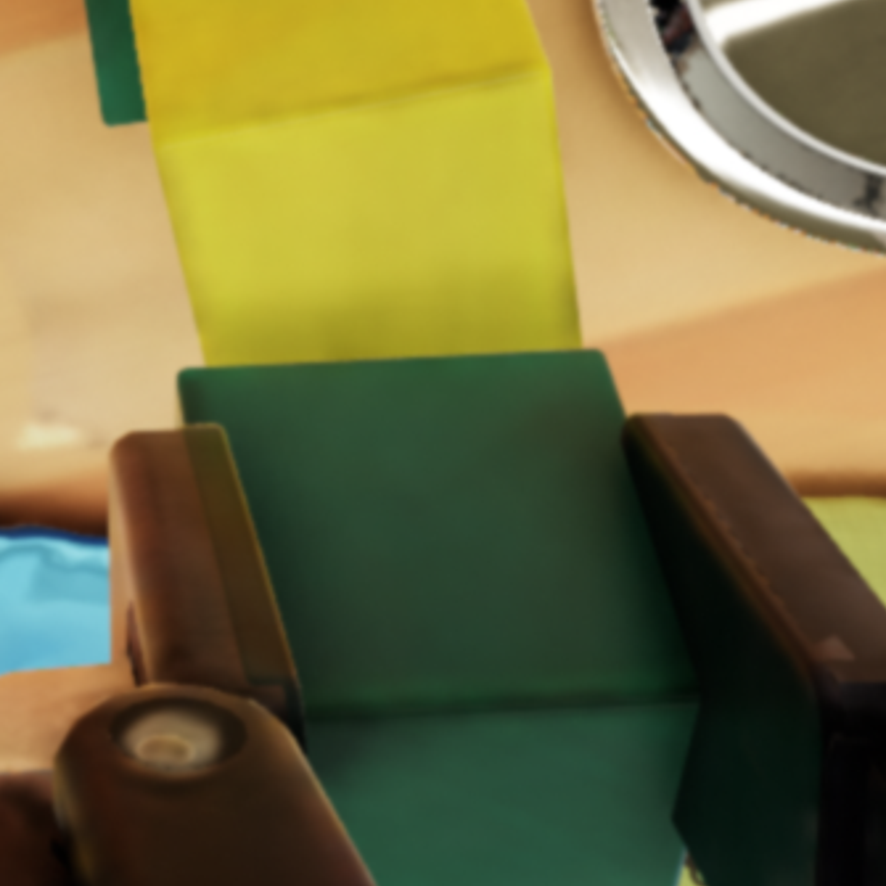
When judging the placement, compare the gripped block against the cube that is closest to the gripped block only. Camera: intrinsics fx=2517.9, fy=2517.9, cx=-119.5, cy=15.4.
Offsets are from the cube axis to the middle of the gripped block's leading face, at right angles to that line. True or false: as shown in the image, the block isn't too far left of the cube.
False
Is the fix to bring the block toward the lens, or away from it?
Toward the lens, 6.7 mm.
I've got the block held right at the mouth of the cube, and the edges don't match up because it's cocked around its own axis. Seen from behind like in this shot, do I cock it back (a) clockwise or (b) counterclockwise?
b
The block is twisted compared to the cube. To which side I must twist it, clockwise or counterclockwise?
Counterclockwise
